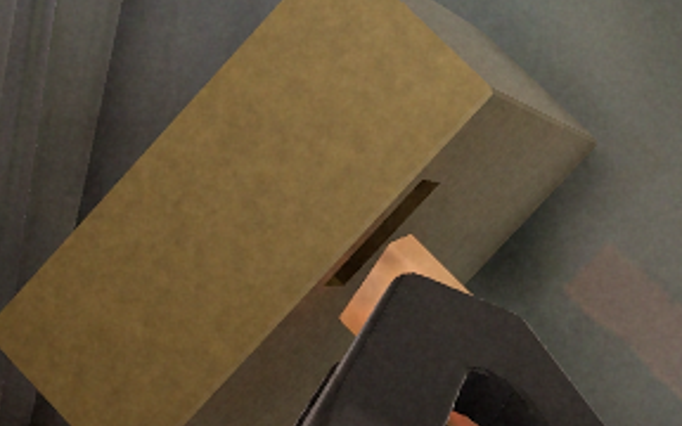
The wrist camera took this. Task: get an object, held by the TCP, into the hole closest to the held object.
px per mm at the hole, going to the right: 9.6

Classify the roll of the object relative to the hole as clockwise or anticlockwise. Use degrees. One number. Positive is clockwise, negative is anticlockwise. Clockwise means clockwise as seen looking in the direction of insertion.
-25

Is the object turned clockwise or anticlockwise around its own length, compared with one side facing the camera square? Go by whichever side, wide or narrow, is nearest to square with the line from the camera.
anticlockwise
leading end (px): [374, 276]

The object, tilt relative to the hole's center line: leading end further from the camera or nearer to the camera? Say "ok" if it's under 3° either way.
further

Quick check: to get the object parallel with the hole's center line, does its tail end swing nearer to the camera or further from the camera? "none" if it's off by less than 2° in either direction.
further
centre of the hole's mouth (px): [382, 233]
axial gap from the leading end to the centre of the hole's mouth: 3 mm
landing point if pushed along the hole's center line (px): [354, 256]

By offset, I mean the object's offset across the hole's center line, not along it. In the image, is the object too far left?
Yes

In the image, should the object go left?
No
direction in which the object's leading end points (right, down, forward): [-0.69, -0.67, 0.28]
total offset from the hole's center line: 4 mm
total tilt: 5°
